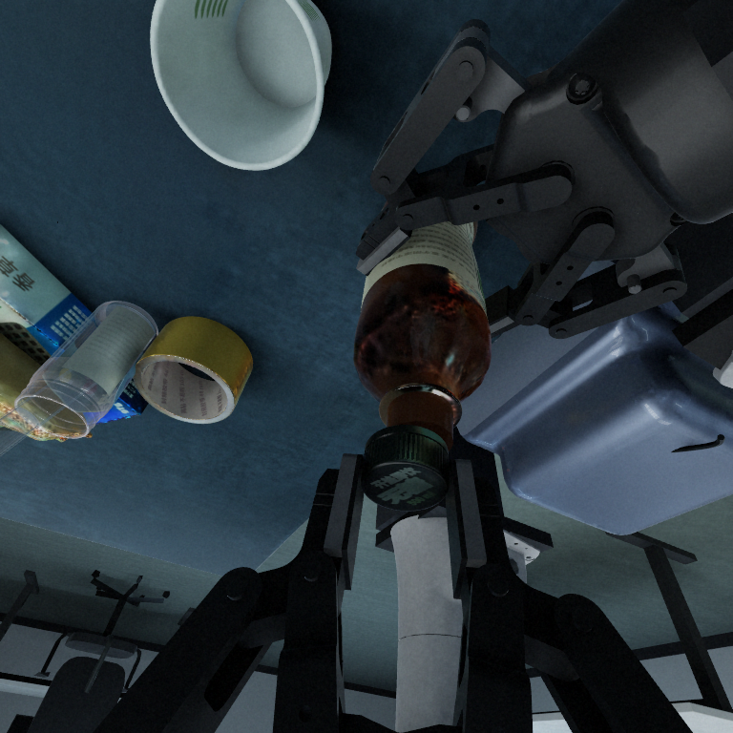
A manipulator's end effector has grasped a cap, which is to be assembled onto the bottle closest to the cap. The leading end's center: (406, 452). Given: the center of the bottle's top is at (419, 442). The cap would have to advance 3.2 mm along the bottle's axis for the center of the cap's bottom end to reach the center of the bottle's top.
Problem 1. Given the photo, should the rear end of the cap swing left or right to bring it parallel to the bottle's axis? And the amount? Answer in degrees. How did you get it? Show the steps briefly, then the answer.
Leading end at (406, 452)
10 mm back along its center line: (405, 474)
If it were straight, that would be at (405, 475)
The difference has a component of 0.0 px right
At about 2.84 px/mm, that's 0.0 / 2.84 = 0.0 mm
Its rear end leans asin(0.0 / 10) = 0° that way
=> 0°

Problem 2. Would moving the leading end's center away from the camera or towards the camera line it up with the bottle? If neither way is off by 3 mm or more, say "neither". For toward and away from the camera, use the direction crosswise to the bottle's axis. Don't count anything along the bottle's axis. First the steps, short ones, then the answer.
Leading end at (406, 452), bottle at (419, 442)
Gap along the axis ≈ 3.2 mm
Pushed straight on, it lands at (406, 444)
Its miss has a component of 3.0 px away from the camera
Scale that way ≈ 1.58 px/mm
Offset = 3.0 / 1.58 = 1.9 mm
=> neither

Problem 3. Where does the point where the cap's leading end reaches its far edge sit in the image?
(406, 476)

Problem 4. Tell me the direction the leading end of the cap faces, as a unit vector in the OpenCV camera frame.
[0.09, -0.64, 0.76]
